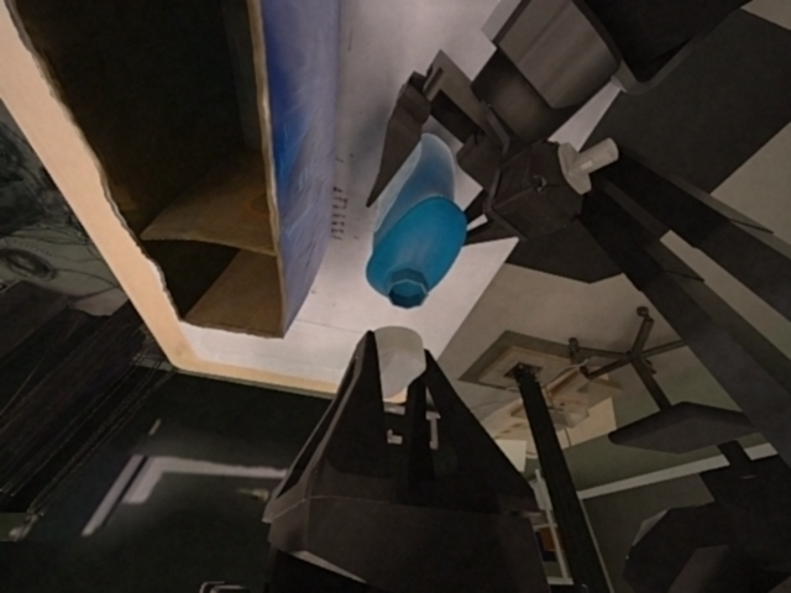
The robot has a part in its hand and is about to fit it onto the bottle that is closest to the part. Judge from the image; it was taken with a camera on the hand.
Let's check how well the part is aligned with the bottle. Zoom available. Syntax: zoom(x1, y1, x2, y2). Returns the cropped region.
zoom(320, 260, 510, 450)
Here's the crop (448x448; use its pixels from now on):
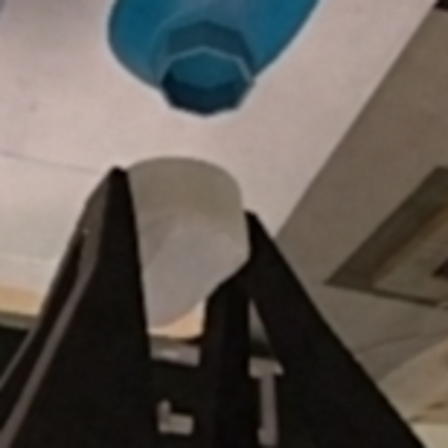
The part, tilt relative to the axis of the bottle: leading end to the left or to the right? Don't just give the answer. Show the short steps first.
Leading end at x=173, y=199
20 mm back along its center line: x=173, y=278
If it were straight, that would be at x=167, y=279
The difference has a component of 5.7 px to the right
At about 4.81 px/mm, that's 5.7 / 4.81 = 1.2 mm
Its rear end leans asin(1.2 / 20) = 3° that way, so its leading end points to the left
Final answer: Left
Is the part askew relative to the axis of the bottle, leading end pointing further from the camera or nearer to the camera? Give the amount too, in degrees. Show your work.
If it were straight, the part would be seen about 55° from end-on
It's seen about 54° from end-on
Its rear end leans 55 - 54 = 1° nearer to the camera, so its leading end points further from the camera
Final answer: Further, 1°
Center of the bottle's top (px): x=204, y=84
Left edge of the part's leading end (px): x=104, y=199
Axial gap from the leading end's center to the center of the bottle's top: 35.1 mm
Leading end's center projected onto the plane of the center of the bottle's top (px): x=181, y=91
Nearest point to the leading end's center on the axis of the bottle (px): x=200, y=193
